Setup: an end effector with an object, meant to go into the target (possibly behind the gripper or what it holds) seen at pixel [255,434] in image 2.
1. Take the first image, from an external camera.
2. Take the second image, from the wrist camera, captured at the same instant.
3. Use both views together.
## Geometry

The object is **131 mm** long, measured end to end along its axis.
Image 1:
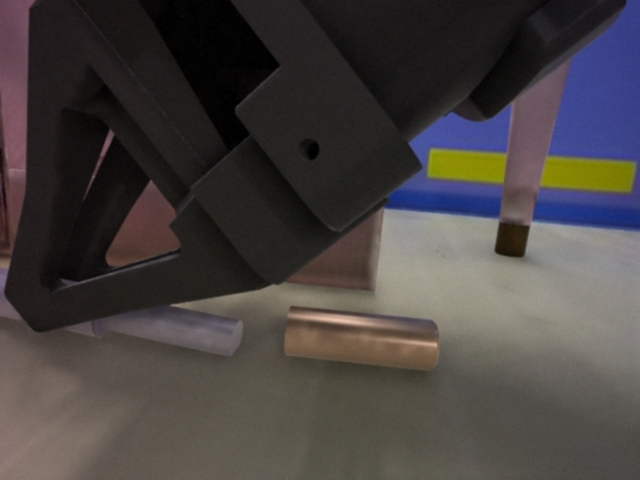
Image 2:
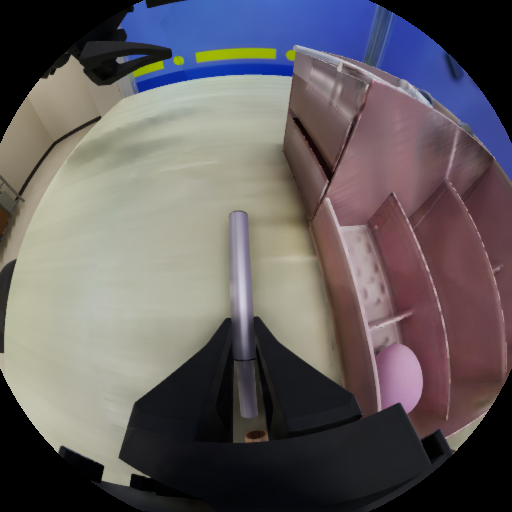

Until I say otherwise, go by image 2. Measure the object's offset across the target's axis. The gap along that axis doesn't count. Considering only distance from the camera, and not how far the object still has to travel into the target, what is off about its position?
It is too far from the camera
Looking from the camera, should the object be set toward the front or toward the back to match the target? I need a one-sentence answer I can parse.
It should be set toward the front.
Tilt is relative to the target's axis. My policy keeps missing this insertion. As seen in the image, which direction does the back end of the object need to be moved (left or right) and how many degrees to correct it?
Left, 4 degrees
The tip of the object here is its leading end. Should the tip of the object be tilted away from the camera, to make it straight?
No
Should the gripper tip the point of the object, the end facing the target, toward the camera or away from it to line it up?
Toward the camera
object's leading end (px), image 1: (236, 338)
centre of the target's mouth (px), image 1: (288, 330)
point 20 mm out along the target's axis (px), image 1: (216, 322)
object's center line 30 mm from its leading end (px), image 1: (134, 317)
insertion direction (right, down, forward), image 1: [0.99, 0.09, -0.07]
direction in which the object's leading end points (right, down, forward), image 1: [0.98, 0.17, -0.12]
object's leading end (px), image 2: (249, 414)
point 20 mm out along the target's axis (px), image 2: (251, 407)
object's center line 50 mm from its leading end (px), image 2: (243, 337)
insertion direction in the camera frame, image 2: [0.14, 0.91, -0.40]
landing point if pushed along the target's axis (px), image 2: (252, 432)
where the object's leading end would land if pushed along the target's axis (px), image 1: (286, 343)
